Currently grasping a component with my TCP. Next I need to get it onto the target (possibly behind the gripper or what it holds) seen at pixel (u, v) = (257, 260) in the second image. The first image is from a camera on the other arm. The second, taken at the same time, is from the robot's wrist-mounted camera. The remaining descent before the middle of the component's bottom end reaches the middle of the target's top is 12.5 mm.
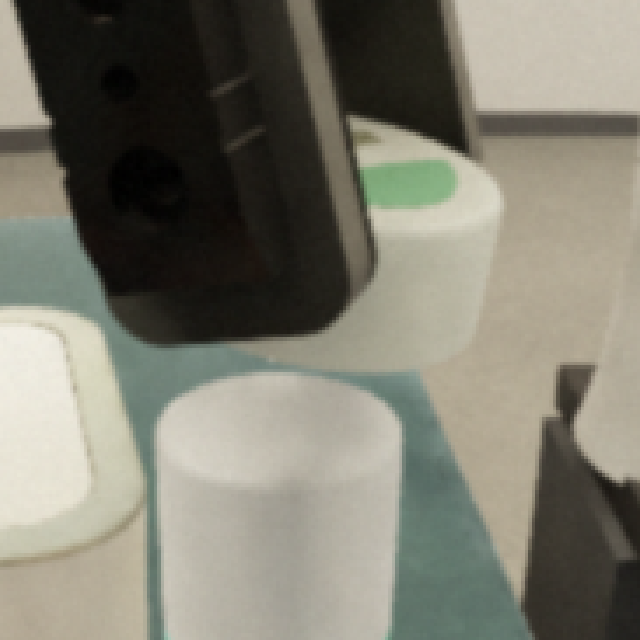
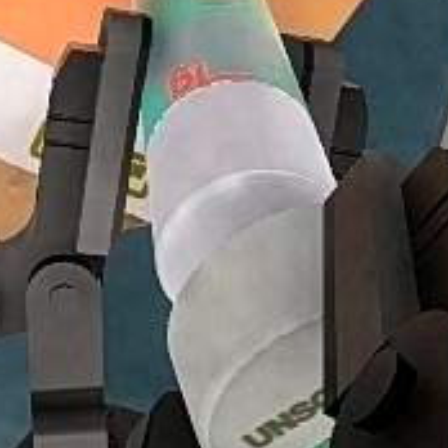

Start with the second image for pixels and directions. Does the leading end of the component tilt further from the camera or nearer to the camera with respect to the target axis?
Nearer
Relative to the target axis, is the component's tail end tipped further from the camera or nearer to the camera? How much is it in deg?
Further, 7°
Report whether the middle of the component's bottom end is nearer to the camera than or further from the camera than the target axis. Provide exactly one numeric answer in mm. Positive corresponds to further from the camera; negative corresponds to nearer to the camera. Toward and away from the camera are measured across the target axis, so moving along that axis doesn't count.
-0.9
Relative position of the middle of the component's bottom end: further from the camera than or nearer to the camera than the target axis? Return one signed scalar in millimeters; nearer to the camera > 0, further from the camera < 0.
0.9
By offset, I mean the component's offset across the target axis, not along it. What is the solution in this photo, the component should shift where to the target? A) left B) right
A
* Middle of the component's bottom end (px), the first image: (313,293)
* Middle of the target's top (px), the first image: (279,420)
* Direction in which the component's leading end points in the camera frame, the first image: [-0.15, 0.83, 0.53]
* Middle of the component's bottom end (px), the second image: (306,312)
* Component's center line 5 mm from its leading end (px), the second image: (320,344)
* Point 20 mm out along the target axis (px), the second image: (282,373)
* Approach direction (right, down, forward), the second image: [-0.18, -0.62, 0.76]
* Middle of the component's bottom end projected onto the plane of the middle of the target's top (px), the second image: (288,246)
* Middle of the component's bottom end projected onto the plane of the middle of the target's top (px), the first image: (312,408)
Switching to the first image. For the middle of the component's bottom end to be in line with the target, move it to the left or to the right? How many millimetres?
Left, 3.3 mm
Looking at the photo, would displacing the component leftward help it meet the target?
Yes
